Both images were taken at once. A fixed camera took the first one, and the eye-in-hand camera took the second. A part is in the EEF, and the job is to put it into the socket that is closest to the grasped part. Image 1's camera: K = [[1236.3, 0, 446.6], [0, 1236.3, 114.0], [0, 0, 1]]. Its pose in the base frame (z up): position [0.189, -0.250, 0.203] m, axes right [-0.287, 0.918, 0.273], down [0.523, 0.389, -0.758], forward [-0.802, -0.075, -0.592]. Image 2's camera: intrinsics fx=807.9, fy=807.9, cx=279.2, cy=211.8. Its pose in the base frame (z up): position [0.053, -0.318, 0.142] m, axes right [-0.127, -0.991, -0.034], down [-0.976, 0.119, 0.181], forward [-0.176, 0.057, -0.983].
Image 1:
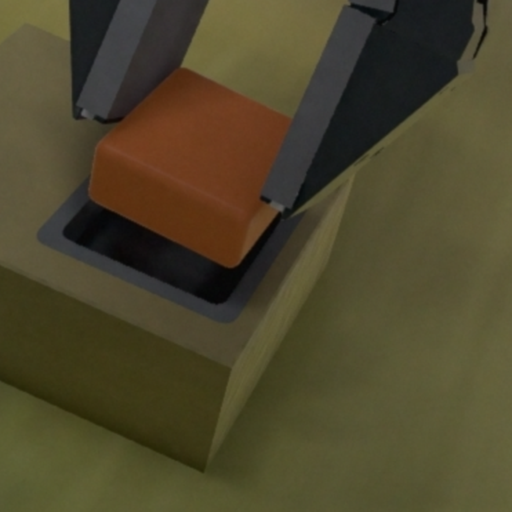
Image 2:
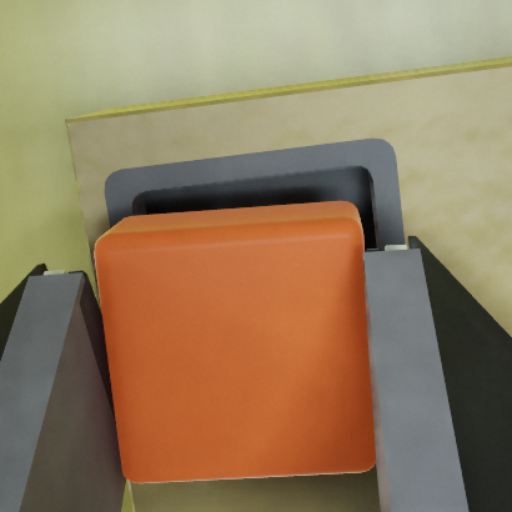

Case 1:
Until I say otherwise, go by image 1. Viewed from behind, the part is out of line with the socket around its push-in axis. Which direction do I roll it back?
Counterclockwise
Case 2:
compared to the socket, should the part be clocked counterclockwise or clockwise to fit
counterclockwise
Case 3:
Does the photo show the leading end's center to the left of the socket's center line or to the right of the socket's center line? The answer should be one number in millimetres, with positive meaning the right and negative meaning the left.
2.3
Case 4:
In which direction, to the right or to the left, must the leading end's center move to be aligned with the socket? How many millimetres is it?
2.3 mm left
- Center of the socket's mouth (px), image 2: (265, 295)
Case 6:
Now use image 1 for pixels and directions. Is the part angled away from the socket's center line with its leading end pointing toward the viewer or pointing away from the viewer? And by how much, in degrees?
0 degrees
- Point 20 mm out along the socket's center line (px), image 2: (256, 344)
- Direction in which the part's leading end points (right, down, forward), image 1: [-0.29, 0.75, 0.59]
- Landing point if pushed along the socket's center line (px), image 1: (193, 218)
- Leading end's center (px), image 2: (247, 320)
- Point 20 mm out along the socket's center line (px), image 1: (197, 140)
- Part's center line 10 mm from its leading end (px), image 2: (240, 346)
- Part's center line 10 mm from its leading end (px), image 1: (208, 152)
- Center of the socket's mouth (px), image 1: (181, 217)
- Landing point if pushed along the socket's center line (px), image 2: (251, 304)
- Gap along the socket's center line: 7.4 mm
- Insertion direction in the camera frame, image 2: [0.03, -0.18, 0.98]
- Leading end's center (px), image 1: (198, 190)
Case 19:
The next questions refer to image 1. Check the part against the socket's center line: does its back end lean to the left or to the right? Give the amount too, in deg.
1 degree right
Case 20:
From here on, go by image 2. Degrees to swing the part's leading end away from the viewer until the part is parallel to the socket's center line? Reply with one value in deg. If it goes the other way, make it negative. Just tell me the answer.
0
